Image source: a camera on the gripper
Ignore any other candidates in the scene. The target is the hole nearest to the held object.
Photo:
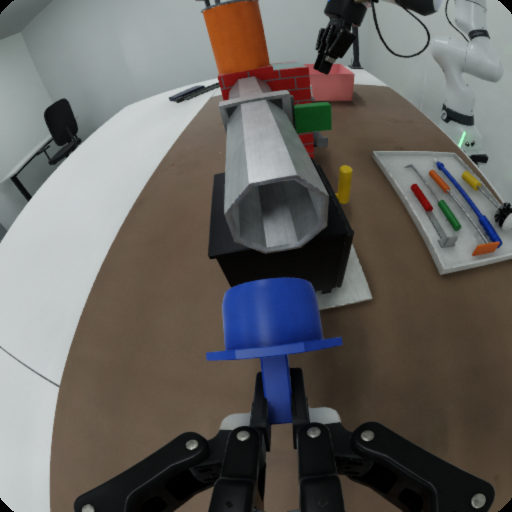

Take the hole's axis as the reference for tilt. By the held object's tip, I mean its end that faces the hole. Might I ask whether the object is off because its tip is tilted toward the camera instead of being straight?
Yes
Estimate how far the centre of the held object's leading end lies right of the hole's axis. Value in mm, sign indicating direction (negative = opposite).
-12.0
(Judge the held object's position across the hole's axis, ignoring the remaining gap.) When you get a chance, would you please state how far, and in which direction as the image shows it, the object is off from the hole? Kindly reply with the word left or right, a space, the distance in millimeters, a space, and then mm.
left 12.0 mm
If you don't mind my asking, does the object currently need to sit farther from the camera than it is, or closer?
closer
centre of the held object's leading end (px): [268, 291]
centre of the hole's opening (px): [279, 220]
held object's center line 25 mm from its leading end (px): [273, 339]
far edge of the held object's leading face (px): [271, 300]
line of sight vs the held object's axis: 76°
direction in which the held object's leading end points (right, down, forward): [-0.10, -0.91, 0.39]
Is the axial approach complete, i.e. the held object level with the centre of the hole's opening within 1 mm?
no
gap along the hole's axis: 37.4 mm
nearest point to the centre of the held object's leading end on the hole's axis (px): [290, 275]
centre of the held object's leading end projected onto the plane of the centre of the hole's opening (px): [261, 237]
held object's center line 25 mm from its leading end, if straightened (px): [273, 337]
